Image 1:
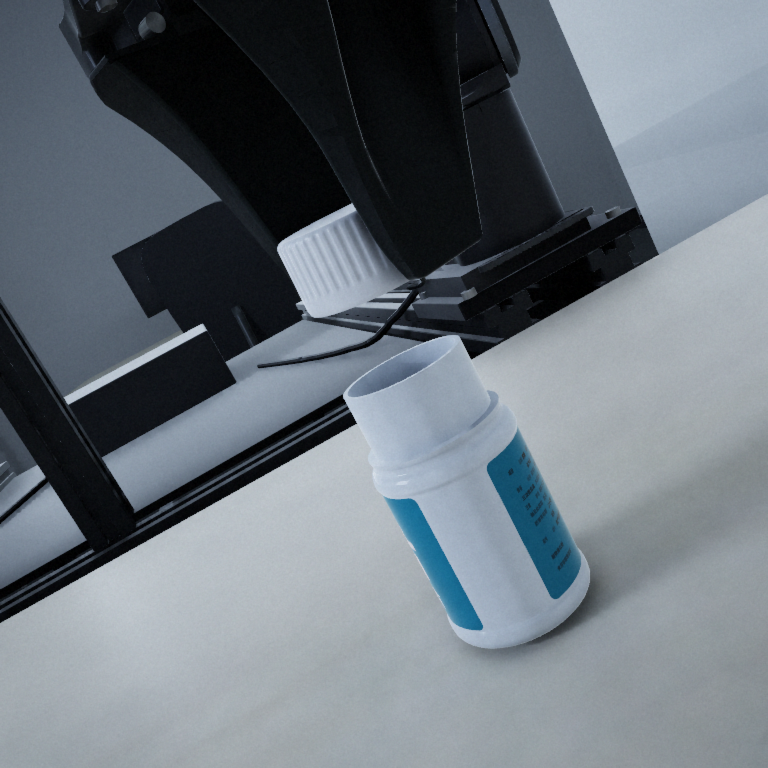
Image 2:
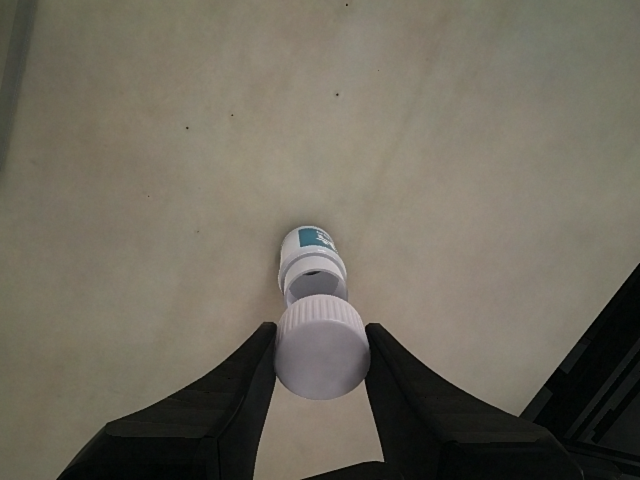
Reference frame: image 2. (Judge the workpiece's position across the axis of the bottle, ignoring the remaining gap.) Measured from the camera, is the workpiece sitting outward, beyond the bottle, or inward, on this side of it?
Outward
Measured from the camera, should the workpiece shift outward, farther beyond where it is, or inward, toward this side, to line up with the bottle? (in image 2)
Inward
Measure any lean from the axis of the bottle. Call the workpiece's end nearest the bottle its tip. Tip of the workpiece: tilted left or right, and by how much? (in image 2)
Right by 4°
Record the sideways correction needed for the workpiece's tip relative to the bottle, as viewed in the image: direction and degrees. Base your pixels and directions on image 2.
Left, 4°
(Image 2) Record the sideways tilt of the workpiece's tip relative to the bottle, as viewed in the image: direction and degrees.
Right, 4°
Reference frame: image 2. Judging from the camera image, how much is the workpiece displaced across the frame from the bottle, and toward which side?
1.1 mm toward the left
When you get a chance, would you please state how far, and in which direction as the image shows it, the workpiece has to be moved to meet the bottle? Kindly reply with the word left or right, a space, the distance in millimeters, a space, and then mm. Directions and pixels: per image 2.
right 1.1 mm
